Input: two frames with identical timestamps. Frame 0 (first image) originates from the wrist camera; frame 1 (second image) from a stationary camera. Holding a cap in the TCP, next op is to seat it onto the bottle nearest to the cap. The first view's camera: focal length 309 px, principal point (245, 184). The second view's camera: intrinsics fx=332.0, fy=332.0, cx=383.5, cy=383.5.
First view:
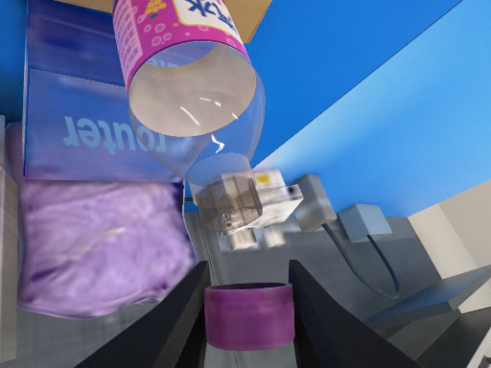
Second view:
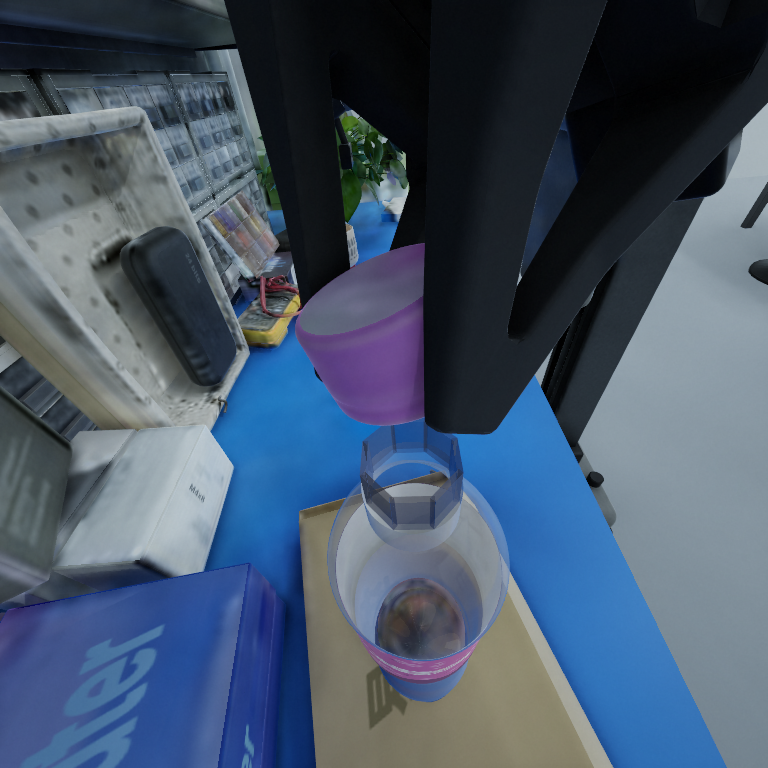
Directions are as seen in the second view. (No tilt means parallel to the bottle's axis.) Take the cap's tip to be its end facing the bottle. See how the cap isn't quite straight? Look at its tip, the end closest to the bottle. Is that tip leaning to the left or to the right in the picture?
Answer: Right
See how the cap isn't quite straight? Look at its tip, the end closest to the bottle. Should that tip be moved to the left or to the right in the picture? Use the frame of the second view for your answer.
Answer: Left
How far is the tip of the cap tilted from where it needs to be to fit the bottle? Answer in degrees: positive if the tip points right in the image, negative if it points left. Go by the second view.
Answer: +18°
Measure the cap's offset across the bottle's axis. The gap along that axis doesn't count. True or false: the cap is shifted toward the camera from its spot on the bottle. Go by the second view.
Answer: False
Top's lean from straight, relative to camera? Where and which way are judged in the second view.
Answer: 3° away from the camera.
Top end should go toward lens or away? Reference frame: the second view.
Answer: toward
